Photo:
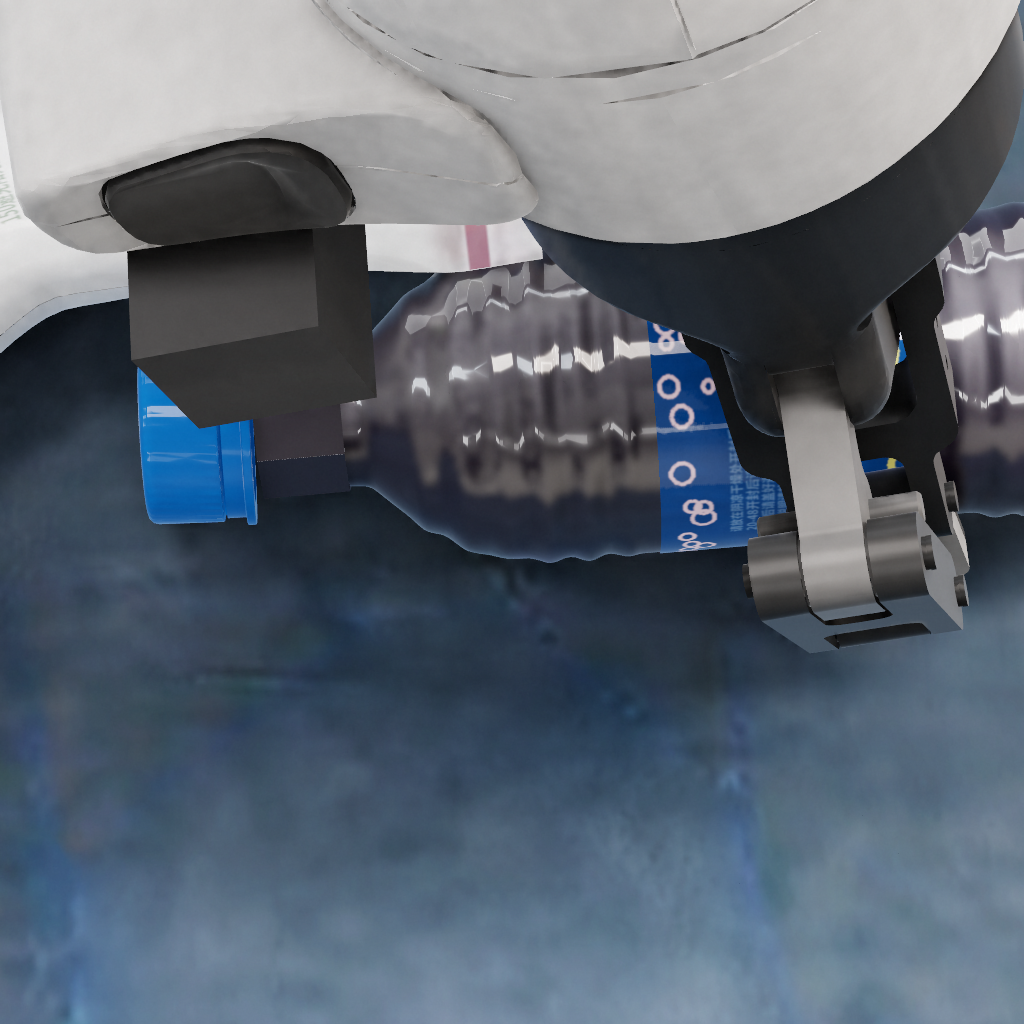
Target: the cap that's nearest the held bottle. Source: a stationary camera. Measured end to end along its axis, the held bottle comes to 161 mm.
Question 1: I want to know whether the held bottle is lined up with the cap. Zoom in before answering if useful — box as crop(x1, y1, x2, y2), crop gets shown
crop(140, 120, 720, 700)
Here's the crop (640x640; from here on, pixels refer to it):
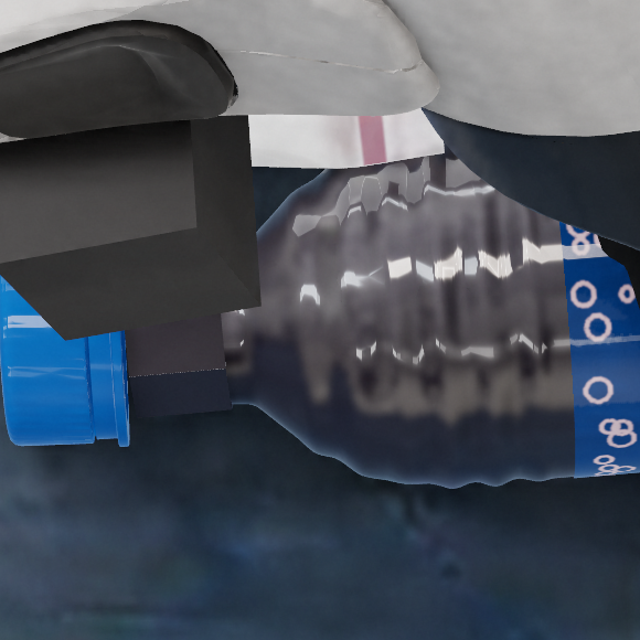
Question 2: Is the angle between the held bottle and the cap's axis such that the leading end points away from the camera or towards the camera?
away
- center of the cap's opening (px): (123, 342)
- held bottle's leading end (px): (131, 336)
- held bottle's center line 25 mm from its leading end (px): (291, 323)
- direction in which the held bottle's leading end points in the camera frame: [-1.00, 0.09, 0.00]
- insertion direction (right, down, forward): [-1.00, 0.06, -0.06]
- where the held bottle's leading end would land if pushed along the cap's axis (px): (122, 337)
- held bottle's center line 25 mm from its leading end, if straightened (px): (291, 327)
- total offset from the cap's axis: 2.3 mm
